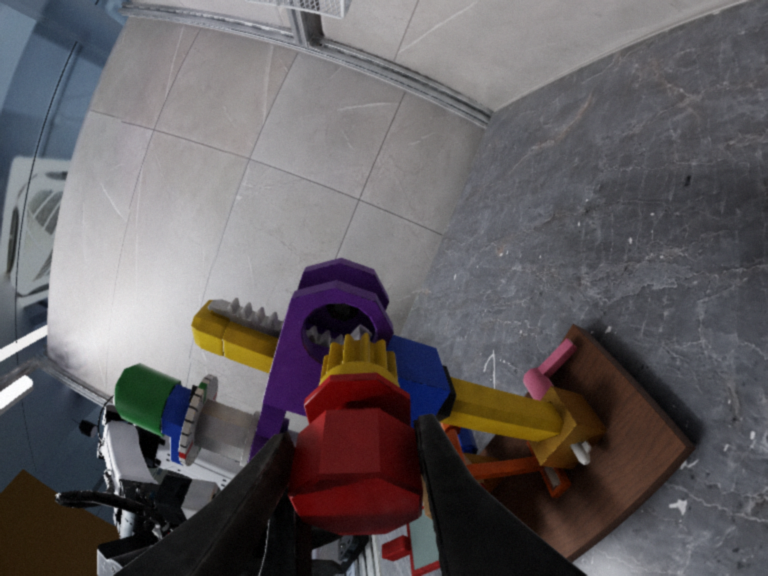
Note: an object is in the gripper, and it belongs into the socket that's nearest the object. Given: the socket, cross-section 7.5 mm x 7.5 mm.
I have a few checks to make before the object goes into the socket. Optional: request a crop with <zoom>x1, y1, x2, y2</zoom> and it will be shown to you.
<zoom>280, 250, 400, 370</zoom>
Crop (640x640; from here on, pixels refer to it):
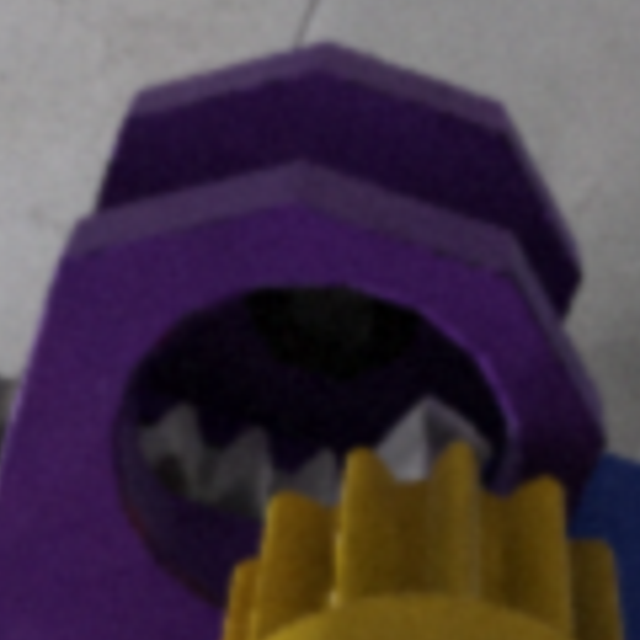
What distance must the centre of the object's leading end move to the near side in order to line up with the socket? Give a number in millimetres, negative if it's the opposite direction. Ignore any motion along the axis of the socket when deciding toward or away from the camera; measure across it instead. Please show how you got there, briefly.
Leading end at (432, 426), socket at (335, 298)
Gap along the axis ≈ 13.6 mm
Pushed straight in, it lands at (432, 348)
Its miss has a component of 45.0 px to the far side
Scale that way ≈ 10.43 px/mm
Offset = 45.0 / 10.43 = 4.3 mm
Answer: +4.3
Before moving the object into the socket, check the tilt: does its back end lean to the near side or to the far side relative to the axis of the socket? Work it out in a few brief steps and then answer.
If it were straight, the object would be seen about 30° from end-on
It's seen about 32° from end-on
Its back end leans 32 - 30 = 2° to the far side, so its leading end points to the near side
Answer: far side
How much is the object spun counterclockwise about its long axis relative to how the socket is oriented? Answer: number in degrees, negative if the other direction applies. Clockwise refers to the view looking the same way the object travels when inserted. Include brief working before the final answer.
Across its leading end, its midline runs from (406, 408) to (457, 445)
Matched to the socket, that would run from (400, 416) to (463, 437)
So it's rolled about 19° clockwise
Answer: -19
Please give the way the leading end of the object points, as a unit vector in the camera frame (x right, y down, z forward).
[-0.04, -0.43, 0.90]
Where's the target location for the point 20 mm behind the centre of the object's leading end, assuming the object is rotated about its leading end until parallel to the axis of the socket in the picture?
(432, 566)
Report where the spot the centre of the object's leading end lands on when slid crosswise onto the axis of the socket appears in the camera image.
(327, 373)
